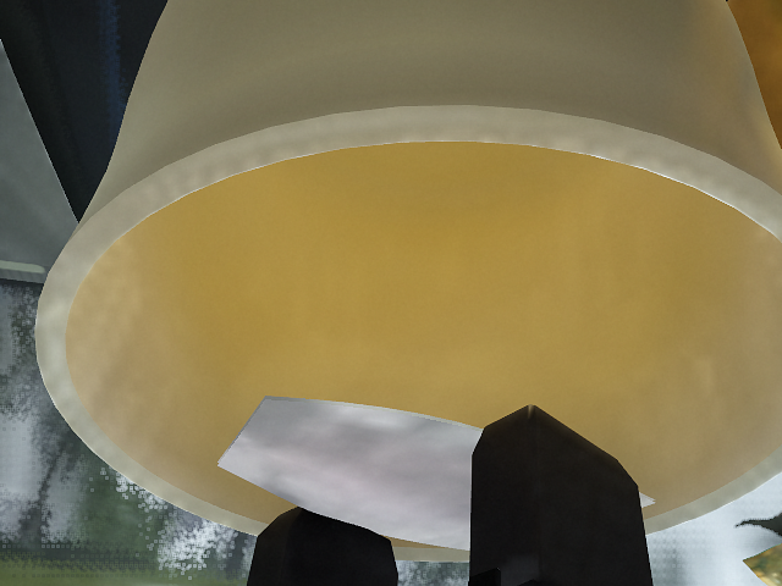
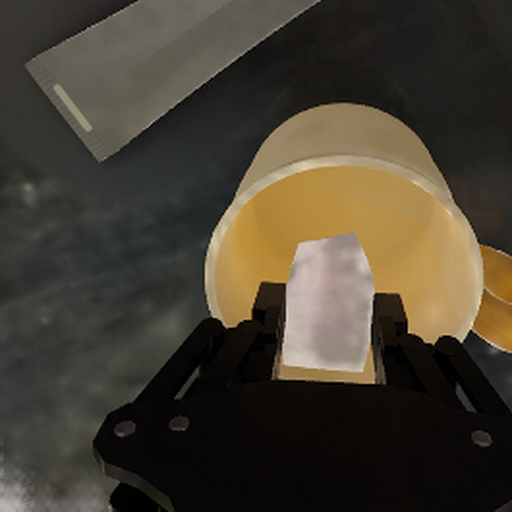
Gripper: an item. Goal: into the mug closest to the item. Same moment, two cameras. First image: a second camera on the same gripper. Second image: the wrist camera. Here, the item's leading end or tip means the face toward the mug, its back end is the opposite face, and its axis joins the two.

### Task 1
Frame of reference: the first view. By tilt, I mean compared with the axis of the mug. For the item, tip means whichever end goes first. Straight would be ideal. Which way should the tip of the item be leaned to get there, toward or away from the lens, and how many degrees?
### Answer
Away from the lens, 6°
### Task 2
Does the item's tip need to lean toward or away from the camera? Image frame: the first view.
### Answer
It needs to lean away from the camera.
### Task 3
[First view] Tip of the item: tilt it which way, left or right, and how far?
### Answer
6° to the right
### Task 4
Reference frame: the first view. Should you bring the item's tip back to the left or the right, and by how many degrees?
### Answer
The right, 6°
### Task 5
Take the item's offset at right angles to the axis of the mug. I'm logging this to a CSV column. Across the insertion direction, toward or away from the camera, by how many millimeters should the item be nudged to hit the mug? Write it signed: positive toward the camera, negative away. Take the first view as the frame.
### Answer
1.9
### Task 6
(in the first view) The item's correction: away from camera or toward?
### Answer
Toward the camera.
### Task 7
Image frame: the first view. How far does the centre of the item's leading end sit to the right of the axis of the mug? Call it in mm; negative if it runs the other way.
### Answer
-3.6
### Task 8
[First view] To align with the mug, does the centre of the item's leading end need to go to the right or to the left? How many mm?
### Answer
3.6 mm right
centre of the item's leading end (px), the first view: [408, 459]
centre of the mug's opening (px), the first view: [439, 422]
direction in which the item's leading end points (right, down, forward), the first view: [-0.08, -0.84, 0.54]
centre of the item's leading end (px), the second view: [331, 291]
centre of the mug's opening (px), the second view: [343, 289]
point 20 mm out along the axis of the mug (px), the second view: [343, 326]
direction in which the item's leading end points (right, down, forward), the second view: [0.03, -0.48, 0.87]
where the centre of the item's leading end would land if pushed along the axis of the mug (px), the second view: [331, 284]
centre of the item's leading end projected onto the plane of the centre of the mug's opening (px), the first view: [409, 429]
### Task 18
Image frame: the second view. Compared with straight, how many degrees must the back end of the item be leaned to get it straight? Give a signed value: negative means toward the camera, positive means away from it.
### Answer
-9°
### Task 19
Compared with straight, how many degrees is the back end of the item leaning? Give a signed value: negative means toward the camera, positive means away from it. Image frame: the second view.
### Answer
+9°
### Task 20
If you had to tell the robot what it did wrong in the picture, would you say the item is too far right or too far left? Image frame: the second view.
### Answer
I'd say it's too far left.
